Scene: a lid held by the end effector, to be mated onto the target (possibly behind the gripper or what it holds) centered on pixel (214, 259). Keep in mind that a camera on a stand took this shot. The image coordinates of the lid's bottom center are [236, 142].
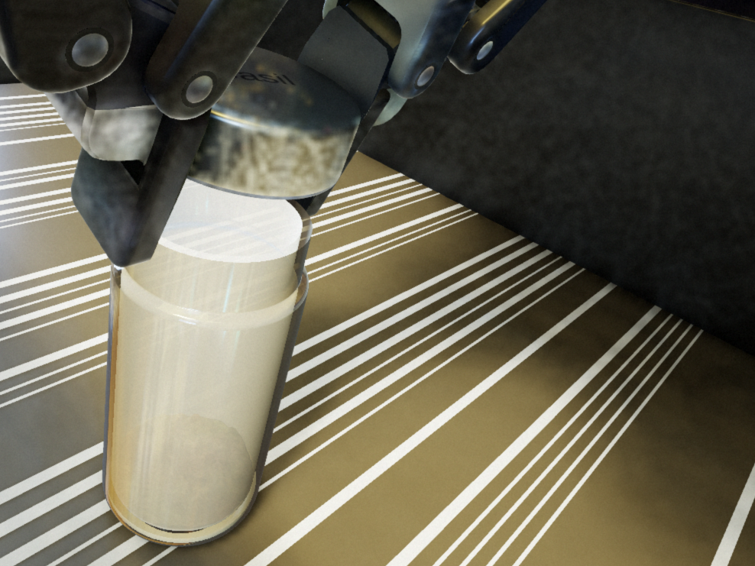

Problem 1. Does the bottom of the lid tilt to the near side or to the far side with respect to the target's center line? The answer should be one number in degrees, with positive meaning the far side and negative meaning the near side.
+3
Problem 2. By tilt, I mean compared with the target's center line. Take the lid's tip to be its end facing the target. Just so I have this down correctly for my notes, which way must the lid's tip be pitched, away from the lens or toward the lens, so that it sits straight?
Toward
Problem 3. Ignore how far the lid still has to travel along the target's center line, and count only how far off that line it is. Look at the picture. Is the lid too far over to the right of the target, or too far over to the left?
right
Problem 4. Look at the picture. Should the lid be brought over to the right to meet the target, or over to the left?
left
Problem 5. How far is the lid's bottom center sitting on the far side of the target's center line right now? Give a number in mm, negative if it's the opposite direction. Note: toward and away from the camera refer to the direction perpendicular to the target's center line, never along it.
+2.2
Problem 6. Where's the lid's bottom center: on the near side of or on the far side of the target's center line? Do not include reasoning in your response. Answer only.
Far side
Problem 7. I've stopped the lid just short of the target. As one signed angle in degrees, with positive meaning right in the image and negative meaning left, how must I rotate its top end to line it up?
-5°
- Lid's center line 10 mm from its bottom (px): [247, 95]
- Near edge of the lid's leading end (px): [228, 193]
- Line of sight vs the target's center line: 58°
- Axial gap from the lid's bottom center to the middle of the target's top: 27.0 mm
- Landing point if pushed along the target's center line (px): [219, 254]
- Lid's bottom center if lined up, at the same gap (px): [230, 145]
